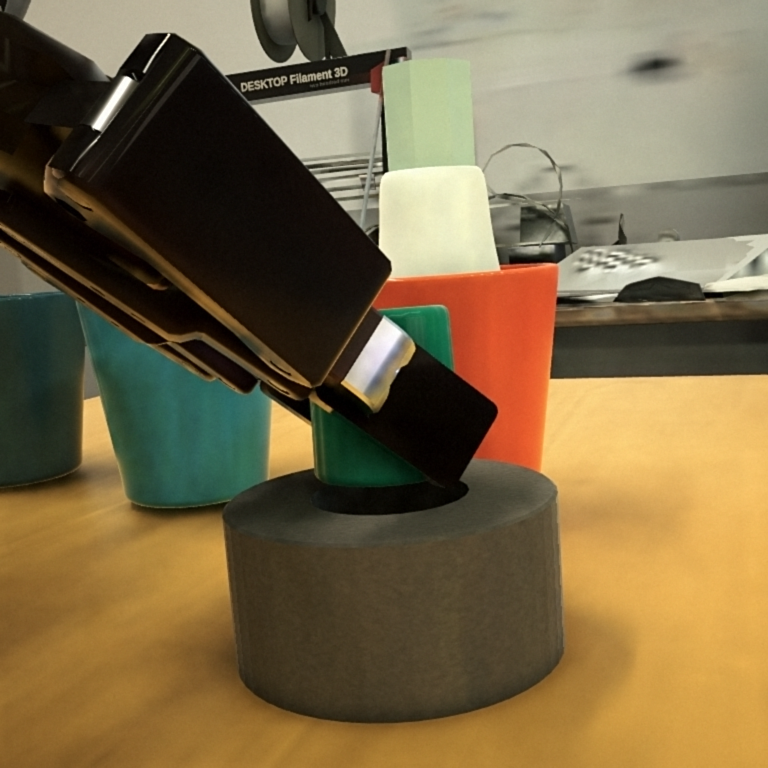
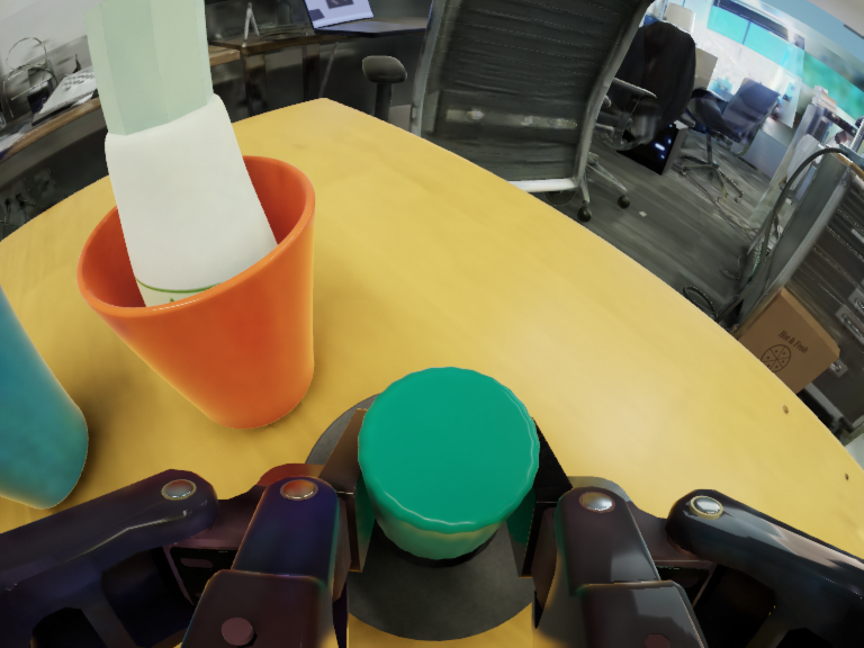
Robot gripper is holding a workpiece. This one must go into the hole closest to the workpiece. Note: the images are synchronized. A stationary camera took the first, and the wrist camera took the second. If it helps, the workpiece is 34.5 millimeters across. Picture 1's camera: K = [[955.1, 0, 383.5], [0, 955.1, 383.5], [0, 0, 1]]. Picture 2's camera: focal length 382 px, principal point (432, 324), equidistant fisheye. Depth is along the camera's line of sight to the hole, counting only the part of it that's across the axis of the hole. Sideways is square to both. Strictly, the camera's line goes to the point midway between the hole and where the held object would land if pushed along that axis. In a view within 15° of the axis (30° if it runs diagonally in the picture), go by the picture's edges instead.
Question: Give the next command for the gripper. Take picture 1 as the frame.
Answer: Swing the workpiece's tail end 3° towards the camera, pivoting on its lower end. Then push it straight in.

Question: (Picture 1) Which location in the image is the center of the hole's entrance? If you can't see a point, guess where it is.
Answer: (389, 492)

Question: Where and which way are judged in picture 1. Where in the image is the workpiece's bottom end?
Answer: (389, 473)

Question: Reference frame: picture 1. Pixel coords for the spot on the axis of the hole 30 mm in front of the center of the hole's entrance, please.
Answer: (380, 366)

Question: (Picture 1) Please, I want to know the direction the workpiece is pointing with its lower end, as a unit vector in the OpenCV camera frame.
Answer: [0.08, 0.99, 0.08]

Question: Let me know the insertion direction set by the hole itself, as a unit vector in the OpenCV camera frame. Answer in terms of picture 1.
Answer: [0.07, 0.99, 0.14]

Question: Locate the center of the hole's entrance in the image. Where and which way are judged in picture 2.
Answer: (436, 502)

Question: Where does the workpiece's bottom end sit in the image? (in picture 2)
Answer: (438, 496)

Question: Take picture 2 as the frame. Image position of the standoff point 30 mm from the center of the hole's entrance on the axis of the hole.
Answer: (453, 468)

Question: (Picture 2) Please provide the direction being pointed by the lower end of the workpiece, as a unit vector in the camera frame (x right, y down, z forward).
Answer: [-0.04, 0.66, 0.75]

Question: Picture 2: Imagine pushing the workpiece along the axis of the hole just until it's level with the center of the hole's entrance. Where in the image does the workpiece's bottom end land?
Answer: (436, 500)

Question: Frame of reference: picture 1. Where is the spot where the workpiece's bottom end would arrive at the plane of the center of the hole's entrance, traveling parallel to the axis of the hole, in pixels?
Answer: (390, 492)
